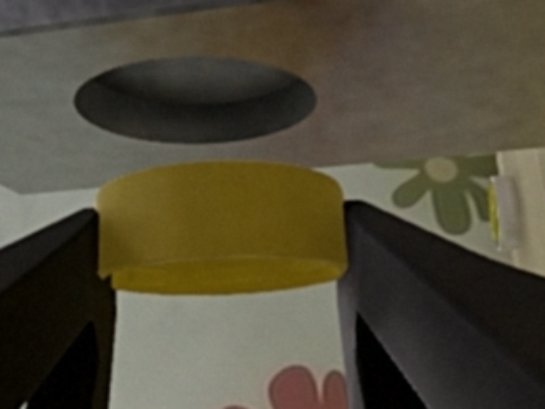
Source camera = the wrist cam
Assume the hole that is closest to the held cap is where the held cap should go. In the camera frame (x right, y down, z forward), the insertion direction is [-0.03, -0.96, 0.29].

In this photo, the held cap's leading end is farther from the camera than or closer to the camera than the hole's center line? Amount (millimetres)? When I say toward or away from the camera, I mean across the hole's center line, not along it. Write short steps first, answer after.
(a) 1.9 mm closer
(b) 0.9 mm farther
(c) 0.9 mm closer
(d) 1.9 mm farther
Leading end at (219, 192), hole at (196, 106)
Gap along the axis ≈ 11.7 mm
Pushed straight in, it lands at (217, 100)
Its miss has a component of 5.6 px closer to the camera
Scale that way ≈ 2.92 px/mm
Offset = 5.6 / 2.92 = 1.9 mm
=> a

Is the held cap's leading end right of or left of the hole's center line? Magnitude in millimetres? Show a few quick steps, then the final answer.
Leading end at (219, 192), hole at (196, 106)
Gap along the axis ≈ 11.7 mm
Pushed straight in, it lands at (217, 100)
Its miss has a component of 21.3 px right
Scale that way ≈ 8.08 px/mm
Offset = 21.3 / 8.08 = 2.6 mm
=> right, 2.6 mm

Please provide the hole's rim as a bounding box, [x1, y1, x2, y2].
[73, 56, 316, 144]

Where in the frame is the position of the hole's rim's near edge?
(193, 56)

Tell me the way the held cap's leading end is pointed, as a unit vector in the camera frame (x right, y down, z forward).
[-0.04, -0.96, 0.29]
